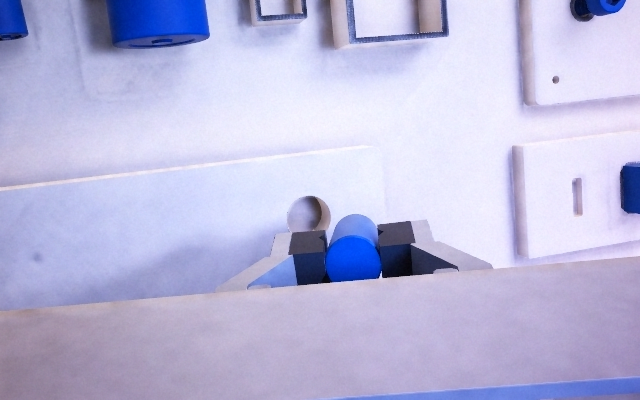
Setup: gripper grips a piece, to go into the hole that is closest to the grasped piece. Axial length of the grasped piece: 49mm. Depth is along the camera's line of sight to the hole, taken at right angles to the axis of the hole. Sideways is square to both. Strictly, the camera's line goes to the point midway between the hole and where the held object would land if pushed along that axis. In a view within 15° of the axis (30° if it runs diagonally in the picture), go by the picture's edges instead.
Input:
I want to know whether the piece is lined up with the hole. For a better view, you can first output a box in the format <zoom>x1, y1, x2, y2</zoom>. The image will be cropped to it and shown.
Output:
<zoom>250, 120, 480, 350</zoom>
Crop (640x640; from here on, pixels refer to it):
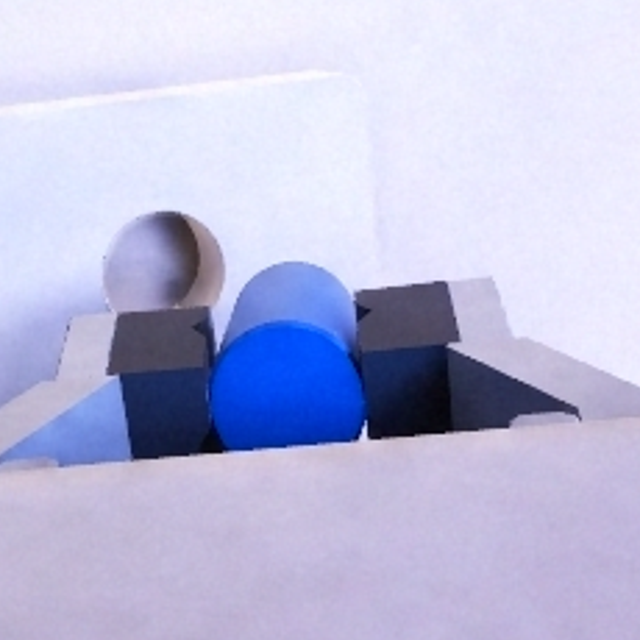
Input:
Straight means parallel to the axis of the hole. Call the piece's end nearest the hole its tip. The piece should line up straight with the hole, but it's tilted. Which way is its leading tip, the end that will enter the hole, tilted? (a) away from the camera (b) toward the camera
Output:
a
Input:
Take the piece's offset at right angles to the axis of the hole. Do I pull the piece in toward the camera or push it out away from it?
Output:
Pull it in toward the camera, 10.8 mm.
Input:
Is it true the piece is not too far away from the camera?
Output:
No
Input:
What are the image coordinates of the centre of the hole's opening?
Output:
[163, 274]
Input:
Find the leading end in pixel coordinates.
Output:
[294, 322]
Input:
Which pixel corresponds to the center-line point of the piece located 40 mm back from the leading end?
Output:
[288, 383]
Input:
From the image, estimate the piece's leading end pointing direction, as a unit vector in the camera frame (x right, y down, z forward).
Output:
[0.07, -0.10, 0.99]
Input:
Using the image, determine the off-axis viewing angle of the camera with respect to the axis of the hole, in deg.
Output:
16°
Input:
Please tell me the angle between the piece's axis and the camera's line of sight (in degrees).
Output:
9°
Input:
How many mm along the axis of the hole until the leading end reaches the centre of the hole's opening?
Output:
24.6 mm
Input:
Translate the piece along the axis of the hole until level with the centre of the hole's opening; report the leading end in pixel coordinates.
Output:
[240, 291]
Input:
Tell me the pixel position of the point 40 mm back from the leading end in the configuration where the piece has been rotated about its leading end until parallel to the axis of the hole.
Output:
[413, 392]
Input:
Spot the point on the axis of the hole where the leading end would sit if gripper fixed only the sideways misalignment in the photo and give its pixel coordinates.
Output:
[209, 304]
